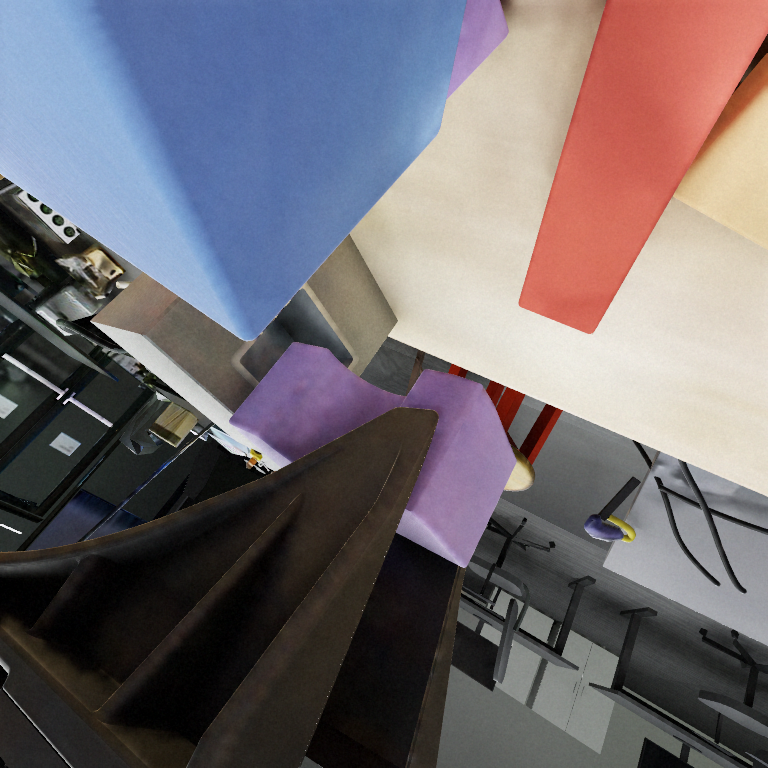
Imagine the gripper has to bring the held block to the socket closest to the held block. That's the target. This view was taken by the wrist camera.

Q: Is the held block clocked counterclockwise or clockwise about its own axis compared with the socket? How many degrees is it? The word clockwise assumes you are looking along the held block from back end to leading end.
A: 0 degrees

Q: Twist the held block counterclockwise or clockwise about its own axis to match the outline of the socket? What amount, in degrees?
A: 0 degrees

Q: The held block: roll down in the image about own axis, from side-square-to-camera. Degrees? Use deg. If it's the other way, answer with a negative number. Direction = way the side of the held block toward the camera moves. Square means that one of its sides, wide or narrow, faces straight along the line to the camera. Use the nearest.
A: -20

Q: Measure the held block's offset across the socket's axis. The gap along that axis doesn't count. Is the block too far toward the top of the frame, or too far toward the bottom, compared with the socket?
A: Too far toward the bottom

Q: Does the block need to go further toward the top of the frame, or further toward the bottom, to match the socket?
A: Further toward the top

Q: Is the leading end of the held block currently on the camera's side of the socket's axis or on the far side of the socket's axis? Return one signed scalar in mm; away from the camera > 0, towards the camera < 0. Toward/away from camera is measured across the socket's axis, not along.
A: -4.2

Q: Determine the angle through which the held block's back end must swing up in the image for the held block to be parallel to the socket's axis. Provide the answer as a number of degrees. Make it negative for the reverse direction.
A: 1

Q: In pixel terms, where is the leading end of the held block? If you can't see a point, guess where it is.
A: (293,412)

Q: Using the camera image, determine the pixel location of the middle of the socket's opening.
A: (303,360)

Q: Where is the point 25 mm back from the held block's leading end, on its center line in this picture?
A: (340,429)

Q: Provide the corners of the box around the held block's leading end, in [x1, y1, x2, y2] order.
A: [225, 339, 345, 479]

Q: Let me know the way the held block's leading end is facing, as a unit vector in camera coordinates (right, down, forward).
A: [-0.76, -0.19, 0.63]

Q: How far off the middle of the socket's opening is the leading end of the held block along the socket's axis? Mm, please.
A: 7.9 mm

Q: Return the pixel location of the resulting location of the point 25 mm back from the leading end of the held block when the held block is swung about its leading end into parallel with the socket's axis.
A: (340,428)

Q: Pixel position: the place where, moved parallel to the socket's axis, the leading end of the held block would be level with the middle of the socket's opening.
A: (280,407)
